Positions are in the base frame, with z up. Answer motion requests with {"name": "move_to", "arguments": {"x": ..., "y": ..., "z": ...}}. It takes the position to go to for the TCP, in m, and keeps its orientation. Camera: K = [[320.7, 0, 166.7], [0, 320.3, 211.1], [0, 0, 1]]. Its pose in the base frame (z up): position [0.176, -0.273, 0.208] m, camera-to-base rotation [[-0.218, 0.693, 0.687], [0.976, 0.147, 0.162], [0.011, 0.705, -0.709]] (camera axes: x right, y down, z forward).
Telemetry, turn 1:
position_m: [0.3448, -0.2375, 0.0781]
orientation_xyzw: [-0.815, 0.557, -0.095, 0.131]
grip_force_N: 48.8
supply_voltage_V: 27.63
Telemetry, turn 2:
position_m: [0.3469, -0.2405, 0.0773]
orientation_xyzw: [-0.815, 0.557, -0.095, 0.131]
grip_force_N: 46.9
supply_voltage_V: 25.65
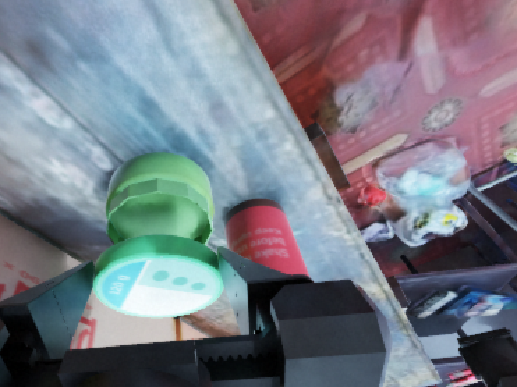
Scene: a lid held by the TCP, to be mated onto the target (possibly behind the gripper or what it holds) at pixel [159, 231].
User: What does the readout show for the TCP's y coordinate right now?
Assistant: -0.2405 m

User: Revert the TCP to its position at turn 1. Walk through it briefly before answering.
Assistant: Now at [0.3469, -0.2405, 0.0773]
Move by [-0.0021, 0.0030, 0.0008]
x: 0.3469 - 0.0021 = 0.3448
y: -0.2405 + 0.0030 = -0.2375
z: 0.0773 + 0.0008 = 0.0781
Answer: {"name": "move_to", "arguments": {"x": 0.3448, "y": -0.2375, "z": 0.0781}}
